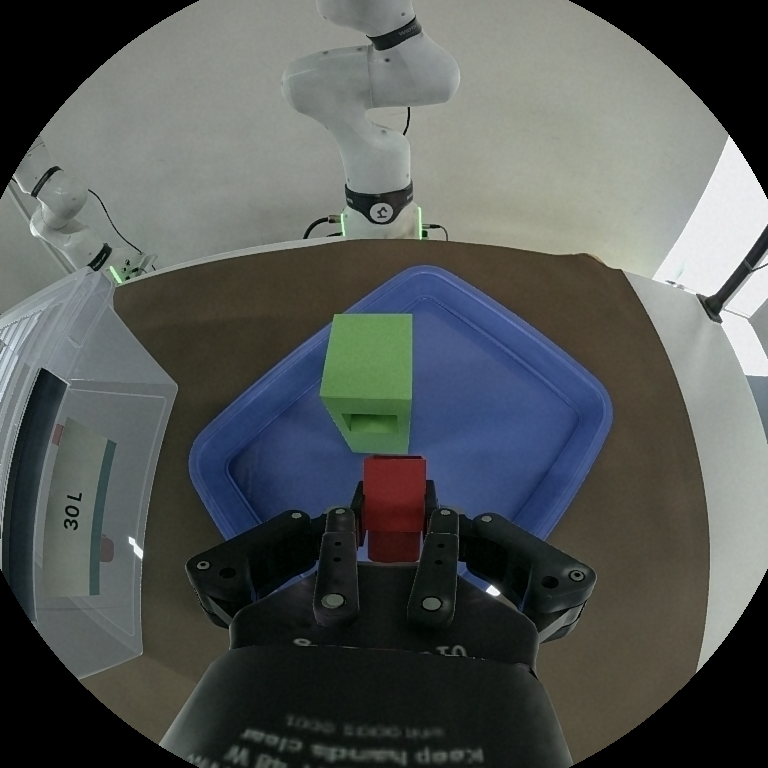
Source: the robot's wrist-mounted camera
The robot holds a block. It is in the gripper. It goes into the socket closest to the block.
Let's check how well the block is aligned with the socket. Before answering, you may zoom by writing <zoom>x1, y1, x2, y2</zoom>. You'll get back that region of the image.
<zoom>280, 320, 540, 580</zoom>
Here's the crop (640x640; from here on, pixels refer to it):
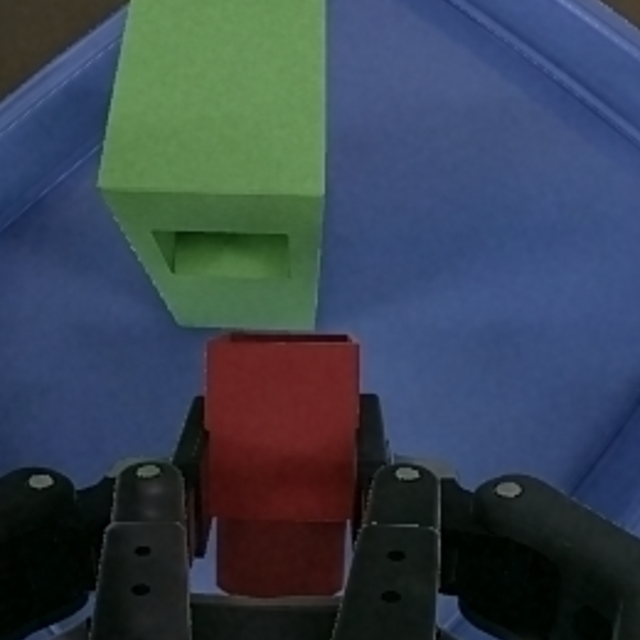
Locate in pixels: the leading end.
(286, 337)
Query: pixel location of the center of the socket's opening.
(225, 256)
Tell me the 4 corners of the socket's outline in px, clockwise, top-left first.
(149, 229), (288, 234), (290, 278), (172, 274)
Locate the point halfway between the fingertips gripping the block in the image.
(284, 430)
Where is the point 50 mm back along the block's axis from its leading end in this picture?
(281, 548)
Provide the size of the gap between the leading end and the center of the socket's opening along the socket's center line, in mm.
24 mm
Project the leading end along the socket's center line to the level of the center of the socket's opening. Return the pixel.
(290, 237)
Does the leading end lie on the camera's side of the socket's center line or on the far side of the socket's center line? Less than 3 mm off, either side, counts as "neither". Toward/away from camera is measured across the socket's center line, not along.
camera's side
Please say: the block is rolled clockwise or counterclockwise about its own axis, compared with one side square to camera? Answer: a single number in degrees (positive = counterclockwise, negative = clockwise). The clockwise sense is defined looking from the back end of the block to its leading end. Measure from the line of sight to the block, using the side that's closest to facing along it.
2.7
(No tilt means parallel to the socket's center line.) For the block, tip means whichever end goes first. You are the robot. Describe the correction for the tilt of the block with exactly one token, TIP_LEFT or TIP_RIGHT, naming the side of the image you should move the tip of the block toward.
TIP_RIGHT
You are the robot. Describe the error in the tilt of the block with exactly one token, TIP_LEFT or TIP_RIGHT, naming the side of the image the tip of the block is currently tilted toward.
TIP_LEFT
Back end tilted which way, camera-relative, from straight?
Away from the camera.
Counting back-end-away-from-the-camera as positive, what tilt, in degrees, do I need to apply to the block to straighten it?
-17.3 degrees
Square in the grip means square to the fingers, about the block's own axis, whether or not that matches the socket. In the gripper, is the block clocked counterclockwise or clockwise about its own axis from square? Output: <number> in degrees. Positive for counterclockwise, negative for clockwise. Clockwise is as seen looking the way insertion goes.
1.6
